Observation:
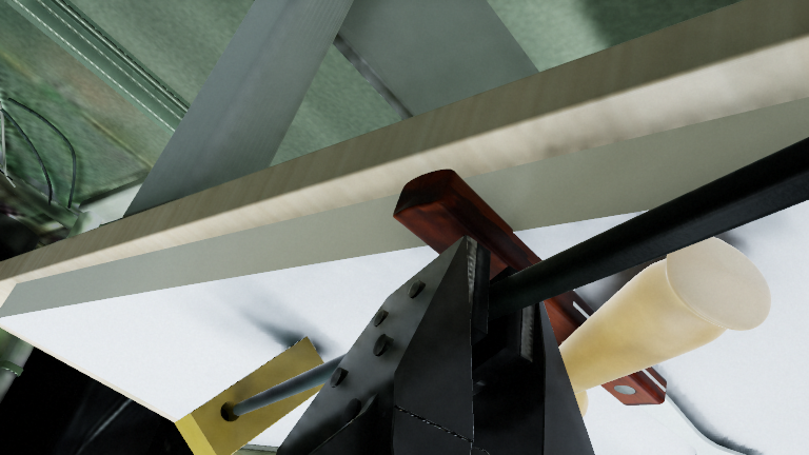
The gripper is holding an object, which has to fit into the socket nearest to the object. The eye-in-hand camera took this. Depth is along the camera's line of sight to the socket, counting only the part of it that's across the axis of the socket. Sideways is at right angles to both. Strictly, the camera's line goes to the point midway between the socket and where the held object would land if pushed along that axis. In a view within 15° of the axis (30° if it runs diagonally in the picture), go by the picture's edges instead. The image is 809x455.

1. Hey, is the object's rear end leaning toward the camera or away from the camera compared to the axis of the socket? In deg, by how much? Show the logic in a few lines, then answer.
If it were straight, the object would be seen about 18° from end-on
It's seen about 22° from end-on
Its rear end leans 22 - 18 = 4° away from the camera, so its leading end points toward the camera
So: Away, 4°
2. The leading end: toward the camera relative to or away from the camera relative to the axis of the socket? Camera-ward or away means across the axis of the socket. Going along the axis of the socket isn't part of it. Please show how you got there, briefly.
Leading end at (237, 410), socket at (230, 411)
Gap along the axis ≈ 0.1 mm
Pushed straight in, it lands at (237, 410)
Its miss has a component of 6.4 px away from the camera
Scale that way ≈ 3.09 px/mm
Offset = 6.4 / 3.09 = 2.1 mm
So: Away
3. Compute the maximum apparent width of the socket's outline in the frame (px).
21 px
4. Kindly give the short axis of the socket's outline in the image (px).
20 px
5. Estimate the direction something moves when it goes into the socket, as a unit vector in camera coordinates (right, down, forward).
[-0.47, 0.35, 0.81]
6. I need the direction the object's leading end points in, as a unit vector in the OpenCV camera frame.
[-0.53, 0.34, 0.78]
